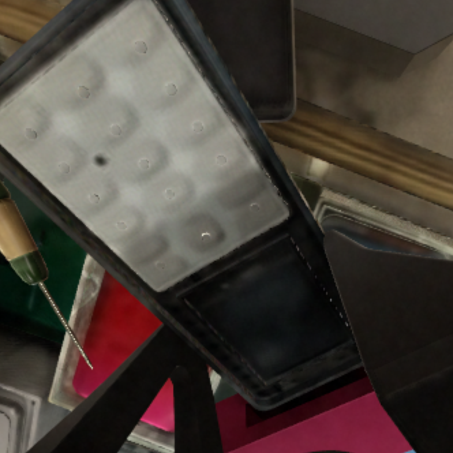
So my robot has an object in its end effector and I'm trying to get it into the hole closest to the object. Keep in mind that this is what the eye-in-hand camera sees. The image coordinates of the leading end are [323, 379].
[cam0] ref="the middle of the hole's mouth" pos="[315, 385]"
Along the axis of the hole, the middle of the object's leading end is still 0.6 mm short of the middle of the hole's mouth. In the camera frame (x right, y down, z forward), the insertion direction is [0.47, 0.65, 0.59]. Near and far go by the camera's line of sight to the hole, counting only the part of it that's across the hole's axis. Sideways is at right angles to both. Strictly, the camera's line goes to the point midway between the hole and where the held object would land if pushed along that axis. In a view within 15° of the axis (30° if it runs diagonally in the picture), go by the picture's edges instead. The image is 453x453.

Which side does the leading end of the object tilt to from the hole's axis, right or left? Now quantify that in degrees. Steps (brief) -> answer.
Leading end at [323, 379]
50 mm back along its center line: [238, 278]
If it were straight, that would be at [241, 275]
The difference has a component of 3.5 px left
At about 3.77 px/mm, that's 3.5 / 3.77 = 0.9 mm
Its rear end leans asin(0.9 / 50) = 1° that way, so its leading end points right
So: Right, 1°
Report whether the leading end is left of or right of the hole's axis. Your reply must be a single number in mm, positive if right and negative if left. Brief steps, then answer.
Leading end at [323, 379], hole at [315, 385]
Gap along the axis ≈ 0.6 mm
Pushed straight in, it lands at [324, 380]
Its miss has a component of 10.4 px right
Scale that way ≈ 2.96 px/mm
Offset = 10.4 / 2.96 = 3.5 mm
So: +3.5
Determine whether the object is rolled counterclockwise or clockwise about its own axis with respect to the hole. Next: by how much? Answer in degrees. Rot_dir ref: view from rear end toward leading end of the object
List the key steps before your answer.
Across its leading end, its midline runs from [263, 407] to [388, 348]
Matched to the hole, that would run from [263, 406] to [388, 349]
So it's rolled about 1° counterclockwise
So: Counterclockwise, 1°
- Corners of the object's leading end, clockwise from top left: [262, 401], [385, 342], [390, 354], [263, 414]
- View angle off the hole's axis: 44°
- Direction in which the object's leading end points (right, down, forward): [0.48, 0.64, 0.60]
